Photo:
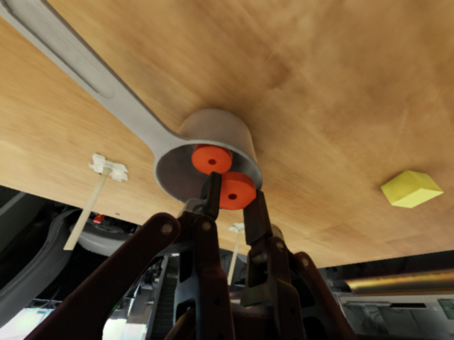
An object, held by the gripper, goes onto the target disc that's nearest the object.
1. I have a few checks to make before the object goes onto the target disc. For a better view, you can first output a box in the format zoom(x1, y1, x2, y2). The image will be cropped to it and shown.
zoom(170, 100, 320, 250)
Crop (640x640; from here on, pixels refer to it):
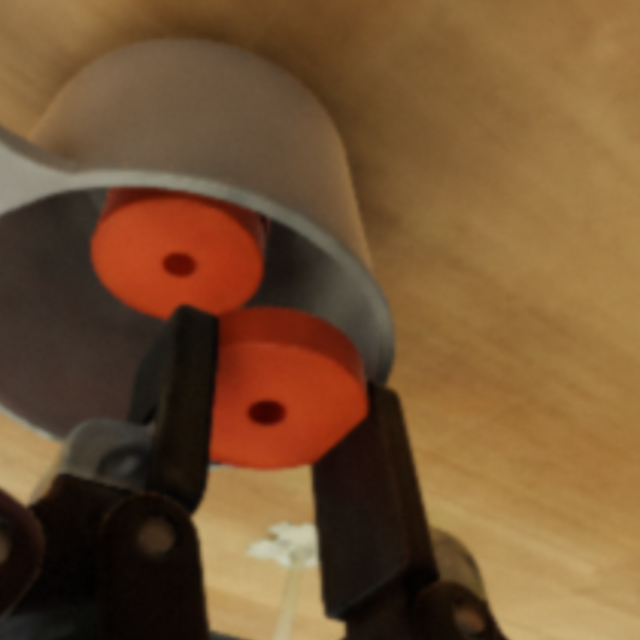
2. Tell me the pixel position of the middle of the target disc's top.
(177, 267)
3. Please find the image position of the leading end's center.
(265, 373)
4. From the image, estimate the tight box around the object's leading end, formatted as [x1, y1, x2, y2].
[168, 302, 362, 431]
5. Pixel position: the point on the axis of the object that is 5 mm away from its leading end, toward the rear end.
(265, 393)
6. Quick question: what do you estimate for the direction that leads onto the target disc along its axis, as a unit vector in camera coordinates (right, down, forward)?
[0.06, -0.73, 0.68]
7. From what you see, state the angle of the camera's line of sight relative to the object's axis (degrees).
49.2°
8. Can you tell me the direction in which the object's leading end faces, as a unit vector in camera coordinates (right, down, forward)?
[0.03, -0.68, 0.73]
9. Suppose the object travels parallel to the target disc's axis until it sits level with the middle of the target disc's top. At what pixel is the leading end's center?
(269, 282)
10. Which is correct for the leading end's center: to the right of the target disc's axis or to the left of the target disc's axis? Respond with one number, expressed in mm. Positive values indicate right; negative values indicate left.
+20.2
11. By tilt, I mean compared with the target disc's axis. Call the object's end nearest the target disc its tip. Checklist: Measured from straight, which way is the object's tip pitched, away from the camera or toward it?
The tip is pitched 4.4° away from the camera.
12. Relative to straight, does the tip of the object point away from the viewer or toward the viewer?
away
